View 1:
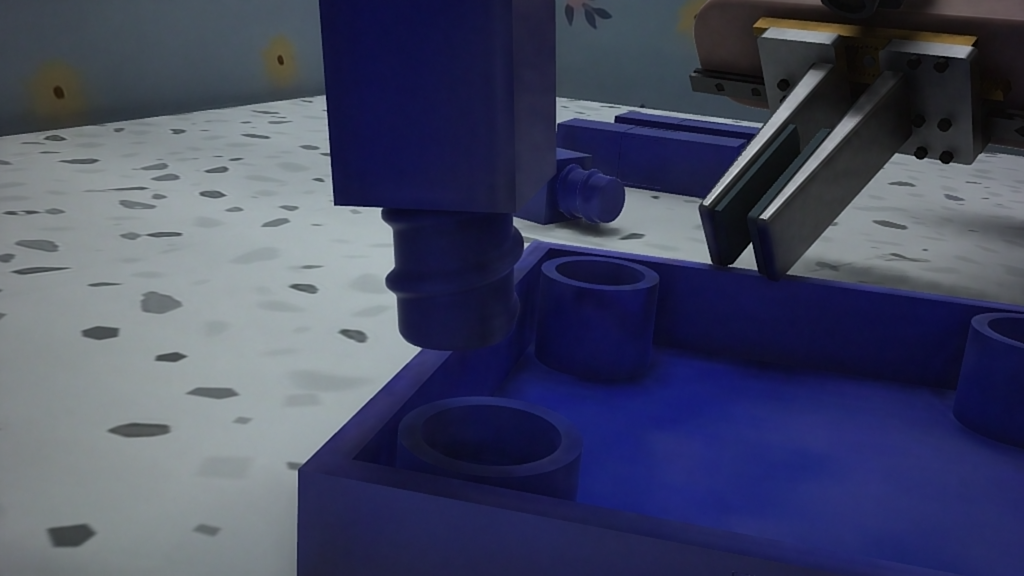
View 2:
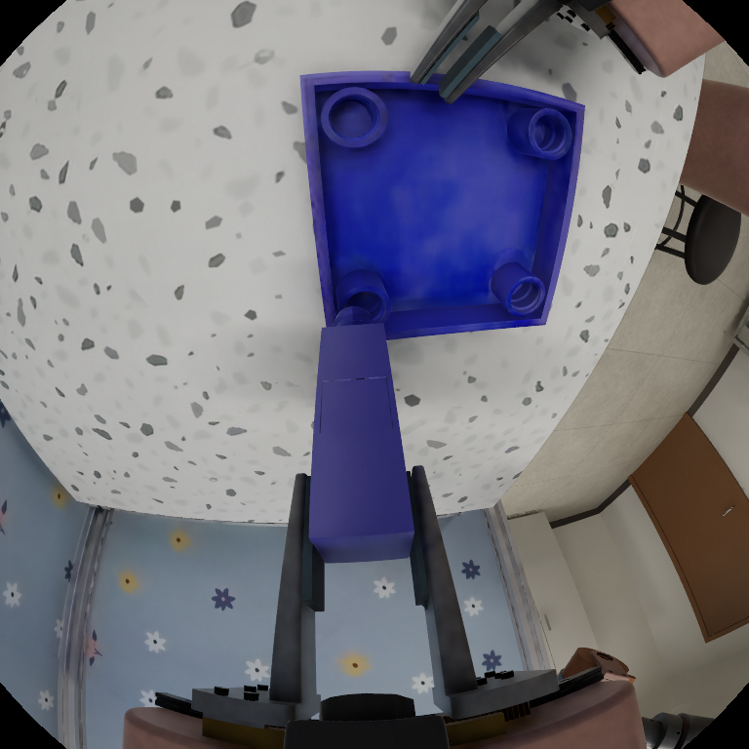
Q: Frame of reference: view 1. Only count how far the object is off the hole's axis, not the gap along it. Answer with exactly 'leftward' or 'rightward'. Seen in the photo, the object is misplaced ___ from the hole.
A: leftward
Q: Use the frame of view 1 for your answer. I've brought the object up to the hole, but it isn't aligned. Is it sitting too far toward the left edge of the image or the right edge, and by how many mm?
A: The left edge, 7 mm
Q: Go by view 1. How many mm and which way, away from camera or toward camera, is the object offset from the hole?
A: 5 mm away from the camera.
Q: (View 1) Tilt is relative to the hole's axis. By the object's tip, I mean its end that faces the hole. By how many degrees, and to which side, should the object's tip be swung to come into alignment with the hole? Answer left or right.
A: 5 degrees, left
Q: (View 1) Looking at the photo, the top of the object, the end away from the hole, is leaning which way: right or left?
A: left
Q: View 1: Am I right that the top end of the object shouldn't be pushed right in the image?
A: No
